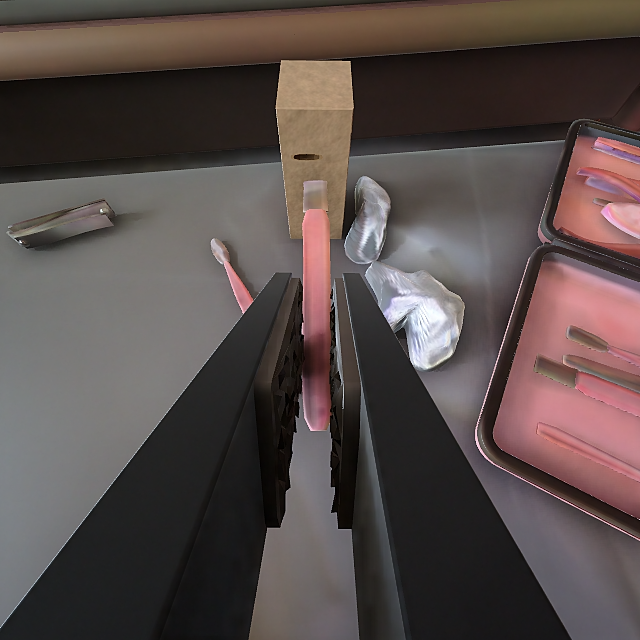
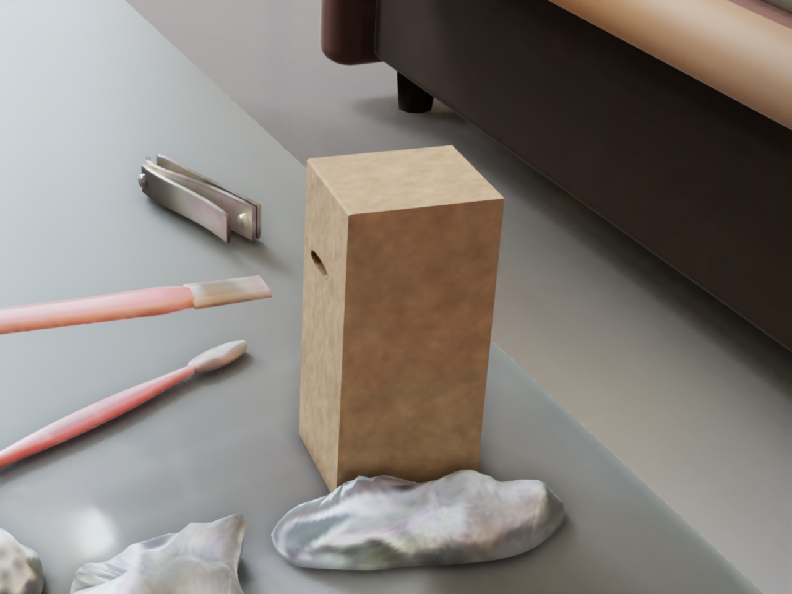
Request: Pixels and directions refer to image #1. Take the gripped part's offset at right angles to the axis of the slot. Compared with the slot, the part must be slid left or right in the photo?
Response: Left
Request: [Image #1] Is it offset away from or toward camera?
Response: Away
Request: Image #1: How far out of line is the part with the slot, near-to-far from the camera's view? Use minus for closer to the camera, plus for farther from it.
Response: +1.6 mm
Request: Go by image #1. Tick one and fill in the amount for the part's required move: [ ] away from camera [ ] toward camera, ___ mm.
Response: Toward camera, 1.6 mm
